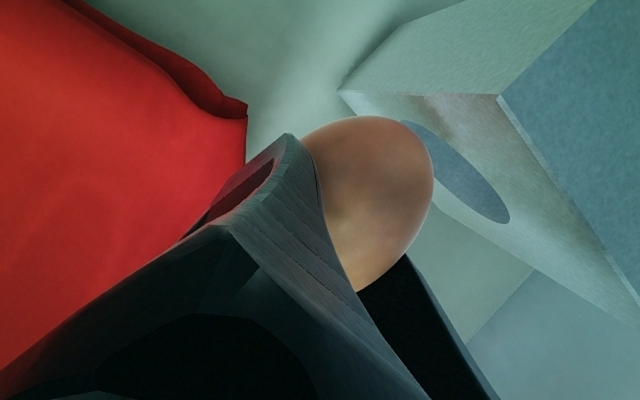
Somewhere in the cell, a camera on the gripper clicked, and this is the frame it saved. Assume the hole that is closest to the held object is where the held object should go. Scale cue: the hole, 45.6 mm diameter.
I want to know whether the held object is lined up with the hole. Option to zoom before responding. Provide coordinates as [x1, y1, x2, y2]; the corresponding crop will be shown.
[210, 0, 590, 380]
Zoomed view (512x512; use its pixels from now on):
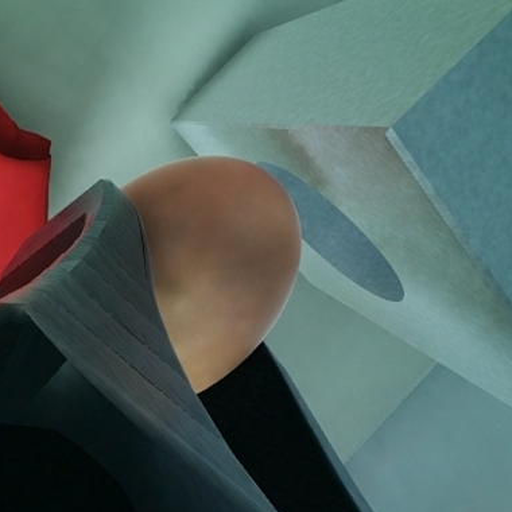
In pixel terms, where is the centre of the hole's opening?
(323,232)
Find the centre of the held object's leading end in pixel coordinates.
(277,182)
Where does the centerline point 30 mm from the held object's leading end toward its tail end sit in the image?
(163,288)
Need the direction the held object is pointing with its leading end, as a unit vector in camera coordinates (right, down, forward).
[0.73, -0.68, -0.07]
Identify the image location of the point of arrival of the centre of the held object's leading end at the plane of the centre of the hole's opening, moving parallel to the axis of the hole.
(293,166)
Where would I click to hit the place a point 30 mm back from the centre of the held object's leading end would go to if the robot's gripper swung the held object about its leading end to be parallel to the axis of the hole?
(166,291)
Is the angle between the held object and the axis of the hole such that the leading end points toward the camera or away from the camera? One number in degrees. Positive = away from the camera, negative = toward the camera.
0
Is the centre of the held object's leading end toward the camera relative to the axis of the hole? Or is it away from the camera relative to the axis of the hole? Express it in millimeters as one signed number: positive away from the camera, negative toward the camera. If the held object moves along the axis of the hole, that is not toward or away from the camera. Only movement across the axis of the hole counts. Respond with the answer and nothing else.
-22.8
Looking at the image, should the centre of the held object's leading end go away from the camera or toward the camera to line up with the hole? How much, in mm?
away, 22.8 mm
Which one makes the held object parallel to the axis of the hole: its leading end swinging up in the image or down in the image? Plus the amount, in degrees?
up, 1 degree
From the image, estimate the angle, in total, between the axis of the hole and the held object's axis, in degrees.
2 degrees
